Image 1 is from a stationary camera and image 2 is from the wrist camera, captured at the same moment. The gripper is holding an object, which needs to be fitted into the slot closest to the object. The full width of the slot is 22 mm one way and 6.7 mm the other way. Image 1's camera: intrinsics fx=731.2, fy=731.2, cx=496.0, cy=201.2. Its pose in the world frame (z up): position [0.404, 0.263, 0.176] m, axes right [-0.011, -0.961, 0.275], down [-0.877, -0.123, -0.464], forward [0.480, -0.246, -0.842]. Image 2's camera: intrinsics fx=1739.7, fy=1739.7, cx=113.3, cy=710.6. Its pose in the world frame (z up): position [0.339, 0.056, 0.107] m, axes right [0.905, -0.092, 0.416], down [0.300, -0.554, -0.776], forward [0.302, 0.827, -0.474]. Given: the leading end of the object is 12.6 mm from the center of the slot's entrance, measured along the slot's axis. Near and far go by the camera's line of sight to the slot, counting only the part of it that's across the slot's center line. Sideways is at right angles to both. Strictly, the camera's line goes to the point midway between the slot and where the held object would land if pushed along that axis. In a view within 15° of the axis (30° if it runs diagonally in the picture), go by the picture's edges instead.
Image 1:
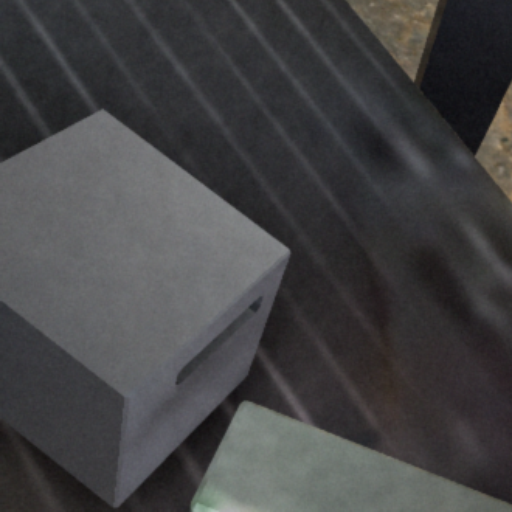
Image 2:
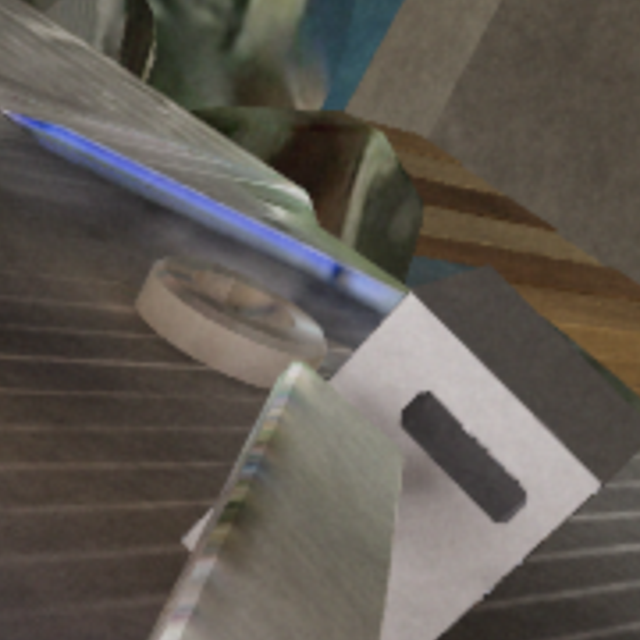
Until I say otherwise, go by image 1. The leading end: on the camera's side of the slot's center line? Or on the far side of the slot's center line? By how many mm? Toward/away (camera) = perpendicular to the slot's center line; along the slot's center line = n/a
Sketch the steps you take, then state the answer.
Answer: Image 1: leading end at (214, 452), slot at (221, 338)
Image 2: leading end at (342, 417), slot at (463, 457)
Let g be the gap along the axis, d the offset away from image 1's camera, and s the offset downward in image 1
s ≈ 15.4 mm
In image 1 it looks 11.7 mm out along the axis: 0.97 g + 0.23 d - 0.01 s = 11.7
In image 2 it looks 10.4 mm out along the axis: 0.3 g + 0.8 d + 0.53 s = 10.4
Solving: g = 12.7 mm, d = -2.0 mm
=> 2.0 mm to the camera's side

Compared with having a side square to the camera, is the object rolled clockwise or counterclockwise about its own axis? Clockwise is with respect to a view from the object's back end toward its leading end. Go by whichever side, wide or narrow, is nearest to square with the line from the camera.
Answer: clockwise

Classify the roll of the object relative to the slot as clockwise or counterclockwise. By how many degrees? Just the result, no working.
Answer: 1° clockwise

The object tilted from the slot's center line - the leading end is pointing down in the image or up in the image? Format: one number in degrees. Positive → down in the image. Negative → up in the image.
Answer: 15

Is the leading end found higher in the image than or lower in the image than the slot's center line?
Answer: lower

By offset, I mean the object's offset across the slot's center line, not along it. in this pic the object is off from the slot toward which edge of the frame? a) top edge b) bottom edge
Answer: b
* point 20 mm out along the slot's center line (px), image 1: (308, 404)
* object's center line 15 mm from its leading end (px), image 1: (295, 484)
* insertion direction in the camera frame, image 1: [-0.81, -0.59, 0.06]
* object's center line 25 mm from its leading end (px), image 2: (329, 465)
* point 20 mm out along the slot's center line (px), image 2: (424, 483)
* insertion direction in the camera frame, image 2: [0.43, -0.29, 0.86]
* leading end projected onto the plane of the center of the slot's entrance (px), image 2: (370, 404)
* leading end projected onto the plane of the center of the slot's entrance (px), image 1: (156, 407)
